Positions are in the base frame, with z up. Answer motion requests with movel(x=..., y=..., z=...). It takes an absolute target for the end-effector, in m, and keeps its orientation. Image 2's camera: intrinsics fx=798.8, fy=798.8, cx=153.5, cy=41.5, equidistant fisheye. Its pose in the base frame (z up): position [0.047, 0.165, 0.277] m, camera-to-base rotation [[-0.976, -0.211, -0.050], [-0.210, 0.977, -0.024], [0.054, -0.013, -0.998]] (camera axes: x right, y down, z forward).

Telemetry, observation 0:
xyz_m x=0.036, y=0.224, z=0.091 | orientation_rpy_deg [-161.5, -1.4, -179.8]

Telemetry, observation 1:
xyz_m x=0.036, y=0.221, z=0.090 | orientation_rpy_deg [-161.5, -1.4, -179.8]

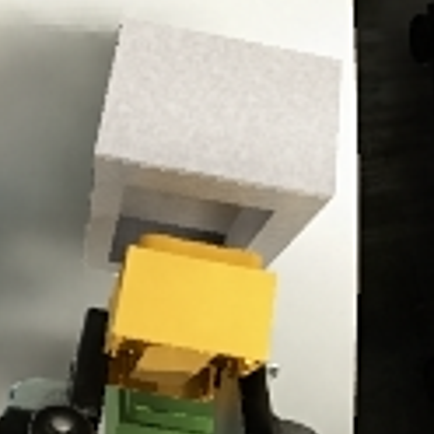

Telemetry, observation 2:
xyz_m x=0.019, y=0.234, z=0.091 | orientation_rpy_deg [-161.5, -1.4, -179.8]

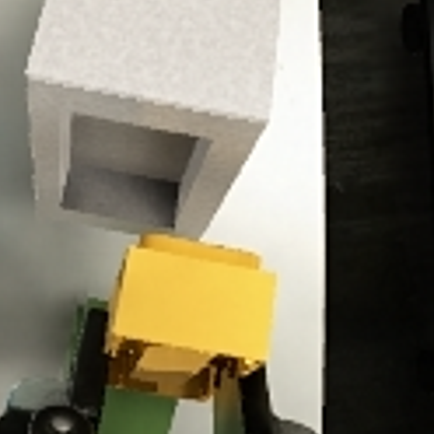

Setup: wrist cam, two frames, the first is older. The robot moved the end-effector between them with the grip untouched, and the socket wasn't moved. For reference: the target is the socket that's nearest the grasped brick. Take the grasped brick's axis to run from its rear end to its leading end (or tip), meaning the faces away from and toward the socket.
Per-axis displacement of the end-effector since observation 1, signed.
x=-0.017, y=0.013, z=0.001

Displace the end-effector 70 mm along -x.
movel(x=-0.051, y=0.234, z=0.091)
